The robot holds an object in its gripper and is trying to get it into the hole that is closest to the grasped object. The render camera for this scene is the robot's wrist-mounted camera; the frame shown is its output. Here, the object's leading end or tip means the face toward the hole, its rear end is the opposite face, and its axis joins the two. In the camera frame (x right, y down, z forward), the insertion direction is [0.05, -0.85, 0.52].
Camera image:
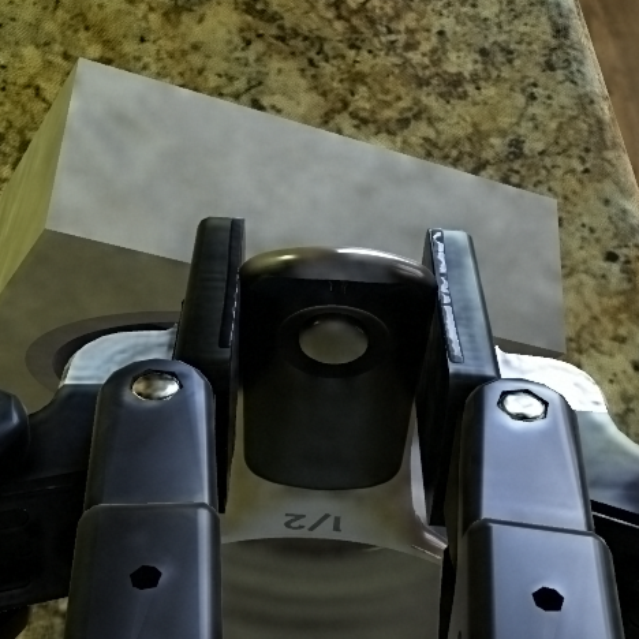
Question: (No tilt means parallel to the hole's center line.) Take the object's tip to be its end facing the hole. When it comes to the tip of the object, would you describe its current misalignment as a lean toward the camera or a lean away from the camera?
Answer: Away
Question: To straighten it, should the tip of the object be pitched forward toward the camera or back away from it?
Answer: The tip should be pitched forward toward the camera.
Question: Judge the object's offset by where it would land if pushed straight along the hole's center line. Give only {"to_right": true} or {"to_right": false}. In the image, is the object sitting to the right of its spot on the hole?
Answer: {"to_right": true}
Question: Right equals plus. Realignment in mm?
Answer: -21.2 mm
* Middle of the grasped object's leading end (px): (314, 467)
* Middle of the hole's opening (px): (219, 382)
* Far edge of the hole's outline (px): (221, 428)
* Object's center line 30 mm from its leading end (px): (308, 610)
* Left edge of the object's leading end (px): (155, 455)
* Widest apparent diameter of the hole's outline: 335 px
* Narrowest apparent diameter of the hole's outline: 104 px
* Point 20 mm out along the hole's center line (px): (210, 478)
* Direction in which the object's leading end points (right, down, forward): [0.03, -0.65, 0.76]
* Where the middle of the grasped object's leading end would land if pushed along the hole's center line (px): (319, 388)
